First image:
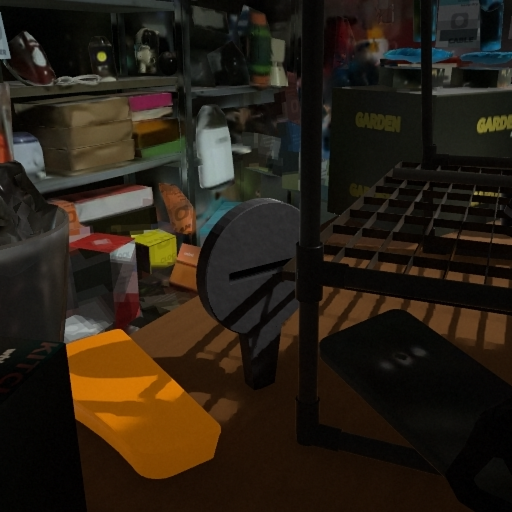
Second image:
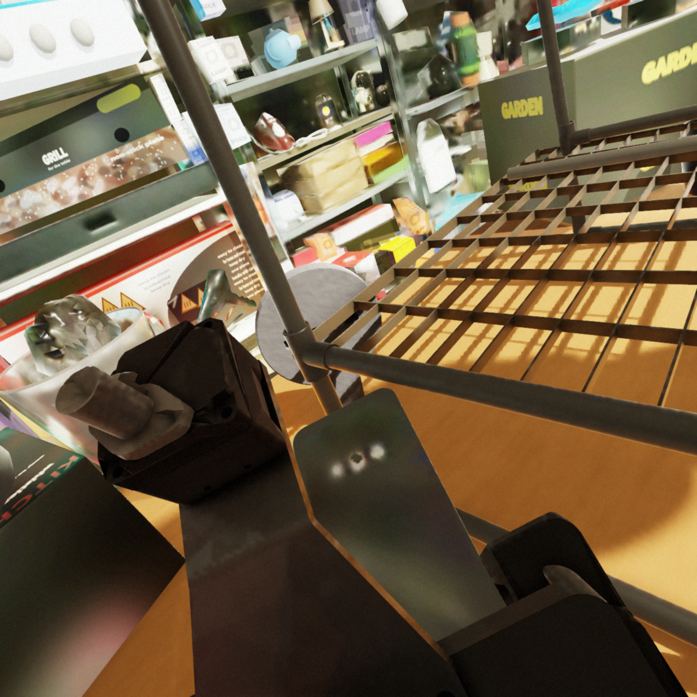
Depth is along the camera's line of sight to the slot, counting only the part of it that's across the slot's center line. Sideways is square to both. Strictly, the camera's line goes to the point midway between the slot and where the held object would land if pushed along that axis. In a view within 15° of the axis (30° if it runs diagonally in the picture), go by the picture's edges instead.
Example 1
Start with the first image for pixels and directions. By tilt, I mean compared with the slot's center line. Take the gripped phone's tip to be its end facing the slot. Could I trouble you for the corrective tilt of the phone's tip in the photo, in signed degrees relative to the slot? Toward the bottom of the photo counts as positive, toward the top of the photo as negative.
+10°

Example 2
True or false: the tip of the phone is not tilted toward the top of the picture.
False

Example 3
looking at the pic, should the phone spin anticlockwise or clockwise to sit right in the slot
clockwise

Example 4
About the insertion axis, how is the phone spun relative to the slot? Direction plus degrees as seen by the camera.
CCW 8°

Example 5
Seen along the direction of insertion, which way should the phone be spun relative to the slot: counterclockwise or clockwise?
It should be spun clockwise.

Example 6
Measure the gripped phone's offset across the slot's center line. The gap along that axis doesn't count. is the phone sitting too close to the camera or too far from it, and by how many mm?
too close to the camera, 13 mm

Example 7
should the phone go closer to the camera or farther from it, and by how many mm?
farther from the camera, 13 mm

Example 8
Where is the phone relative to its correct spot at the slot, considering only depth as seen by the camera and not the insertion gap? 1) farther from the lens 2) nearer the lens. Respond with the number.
2

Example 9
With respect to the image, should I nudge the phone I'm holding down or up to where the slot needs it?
up

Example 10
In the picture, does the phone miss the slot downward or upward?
It misses downward in the picture.

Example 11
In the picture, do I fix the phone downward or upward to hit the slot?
Fix it upward in the picture.
